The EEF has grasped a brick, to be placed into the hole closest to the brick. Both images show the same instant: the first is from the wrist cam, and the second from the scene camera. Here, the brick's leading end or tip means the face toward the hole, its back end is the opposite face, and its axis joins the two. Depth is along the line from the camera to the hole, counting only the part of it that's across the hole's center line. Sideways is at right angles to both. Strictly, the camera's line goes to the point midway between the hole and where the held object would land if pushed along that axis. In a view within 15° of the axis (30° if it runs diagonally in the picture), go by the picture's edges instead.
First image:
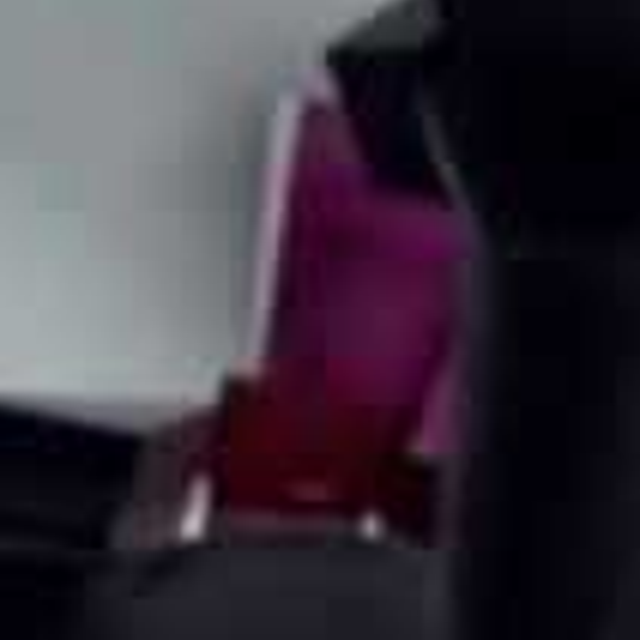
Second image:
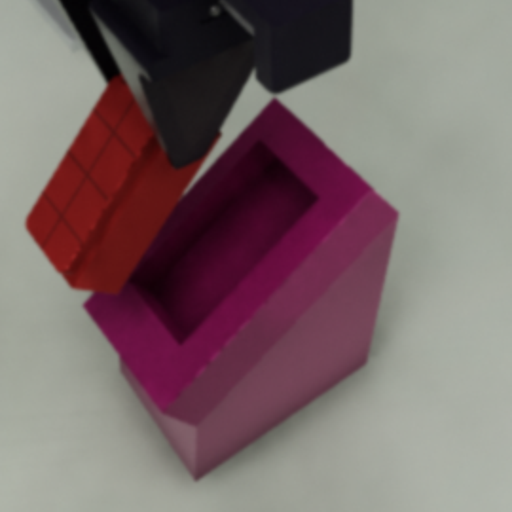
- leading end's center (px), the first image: (291, 450)
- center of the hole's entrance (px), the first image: (371, 349)
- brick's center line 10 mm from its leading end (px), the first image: (284, 495)
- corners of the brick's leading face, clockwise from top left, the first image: (222, 371), (394, 401), (343, 510), (212, 488)
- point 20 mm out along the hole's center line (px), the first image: (364, 416)
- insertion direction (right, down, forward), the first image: [0.10, -0.79, 0.61]
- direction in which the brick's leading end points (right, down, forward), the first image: [0.13, -0.92, 0.38]
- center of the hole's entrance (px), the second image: (220, 240)
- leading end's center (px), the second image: (142, 186)
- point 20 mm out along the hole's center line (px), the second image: (189, 220)
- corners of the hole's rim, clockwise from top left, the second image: (259, 138), (319, 198), (180, 346), (128, 280)
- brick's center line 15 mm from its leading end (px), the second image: (108, 179)
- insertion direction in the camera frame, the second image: [0.50, 0.37, 0.78]
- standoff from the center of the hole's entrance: 31.0 mm
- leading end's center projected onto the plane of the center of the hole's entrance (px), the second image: (193, 219)
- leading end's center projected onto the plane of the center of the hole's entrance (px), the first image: (307, 344)
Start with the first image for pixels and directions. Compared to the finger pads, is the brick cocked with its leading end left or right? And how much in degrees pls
left, 1°
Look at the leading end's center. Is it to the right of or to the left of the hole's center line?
left
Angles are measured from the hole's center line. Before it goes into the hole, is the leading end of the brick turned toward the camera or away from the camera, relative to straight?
toward
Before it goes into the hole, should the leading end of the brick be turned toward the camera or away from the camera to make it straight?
away
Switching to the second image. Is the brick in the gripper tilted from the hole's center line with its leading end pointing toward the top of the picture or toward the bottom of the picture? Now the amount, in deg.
up, 15°
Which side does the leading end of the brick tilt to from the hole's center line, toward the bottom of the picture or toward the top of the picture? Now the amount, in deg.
up, 15°
